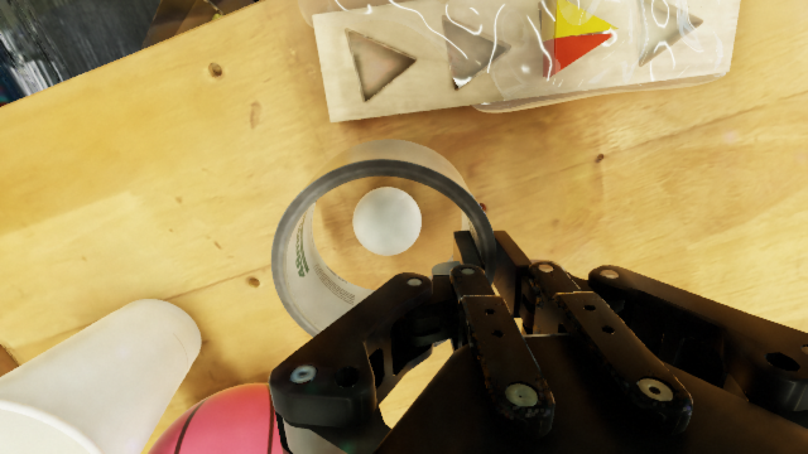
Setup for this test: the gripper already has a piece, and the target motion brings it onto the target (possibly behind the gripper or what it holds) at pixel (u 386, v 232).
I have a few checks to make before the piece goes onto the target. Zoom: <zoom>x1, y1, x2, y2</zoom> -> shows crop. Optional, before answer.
<zoom>250, 80, 490, 320</zoom>
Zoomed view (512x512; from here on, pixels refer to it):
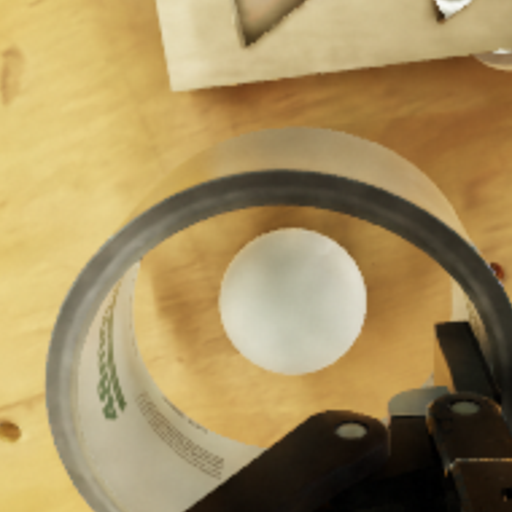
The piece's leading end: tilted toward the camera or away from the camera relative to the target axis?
toward
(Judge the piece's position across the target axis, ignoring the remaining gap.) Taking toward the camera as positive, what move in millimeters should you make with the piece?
-5.2 mm
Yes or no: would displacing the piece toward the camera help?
No
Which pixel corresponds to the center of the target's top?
[290, 326]
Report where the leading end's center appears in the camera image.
[290, 309]
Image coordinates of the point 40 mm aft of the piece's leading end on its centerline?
[281, 382]
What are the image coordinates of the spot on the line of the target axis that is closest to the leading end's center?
[289, 329]
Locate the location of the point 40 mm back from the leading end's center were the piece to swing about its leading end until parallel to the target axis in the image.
[282, 375]
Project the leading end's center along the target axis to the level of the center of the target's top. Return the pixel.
[290, 306]
